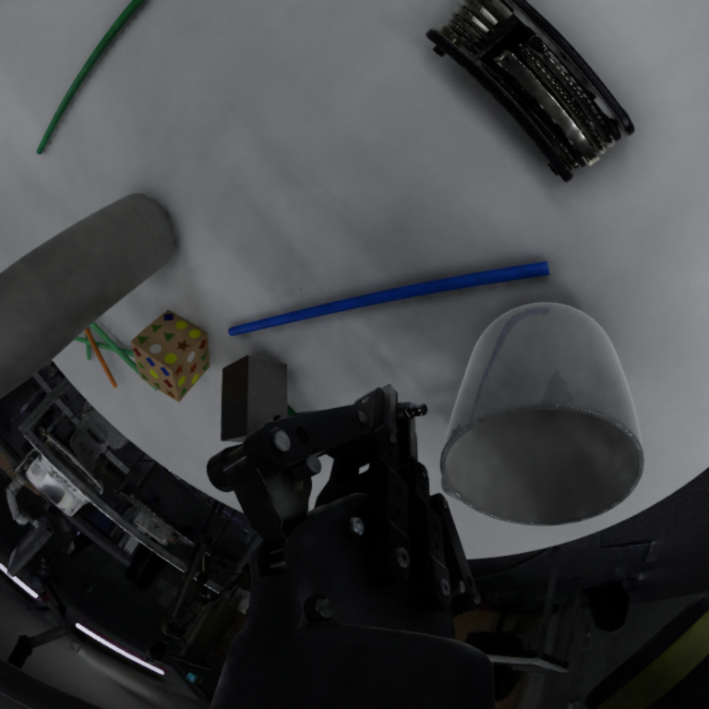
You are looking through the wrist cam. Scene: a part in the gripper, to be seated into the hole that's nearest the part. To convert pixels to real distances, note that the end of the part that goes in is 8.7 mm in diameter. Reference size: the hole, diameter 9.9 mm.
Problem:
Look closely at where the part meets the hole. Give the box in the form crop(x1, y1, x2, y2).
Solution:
crop(220, 370, 320, 470)
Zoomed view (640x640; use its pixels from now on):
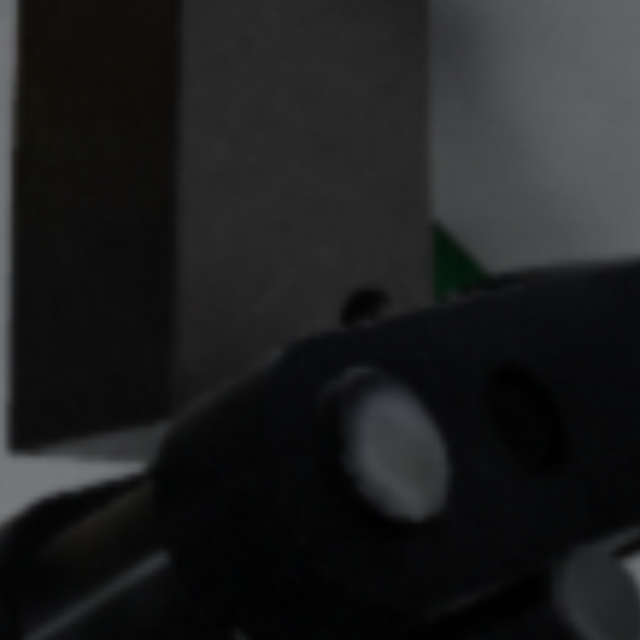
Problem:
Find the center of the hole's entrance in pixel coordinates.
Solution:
(372, 326)
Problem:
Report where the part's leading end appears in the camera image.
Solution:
(448, 307)
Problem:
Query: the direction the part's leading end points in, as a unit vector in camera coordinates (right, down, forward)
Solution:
[-0.59, 0.17, 0.79]
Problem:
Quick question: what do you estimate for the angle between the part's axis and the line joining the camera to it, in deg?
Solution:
26°
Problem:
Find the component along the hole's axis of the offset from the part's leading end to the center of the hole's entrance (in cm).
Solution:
1.83 cm
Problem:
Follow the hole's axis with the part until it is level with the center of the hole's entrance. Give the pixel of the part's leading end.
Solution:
(360, 328)
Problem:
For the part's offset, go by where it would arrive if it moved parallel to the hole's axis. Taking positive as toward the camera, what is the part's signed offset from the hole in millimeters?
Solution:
+2.0 mm
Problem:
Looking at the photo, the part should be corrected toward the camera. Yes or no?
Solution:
No
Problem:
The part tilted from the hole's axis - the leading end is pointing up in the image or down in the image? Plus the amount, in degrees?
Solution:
Unclear from this view: probably between 12° up and 22° down. I'd look again from closer, or from another side.
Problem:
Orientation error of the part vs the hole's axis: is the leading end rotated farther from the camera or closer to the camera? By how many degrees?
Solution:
Hard to tell from this view: probably between 5° farther and 39° farther. I'd look again from closer, or from another side.
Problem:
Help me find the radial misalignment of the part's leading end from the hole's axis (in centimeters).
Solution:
0.20 cm
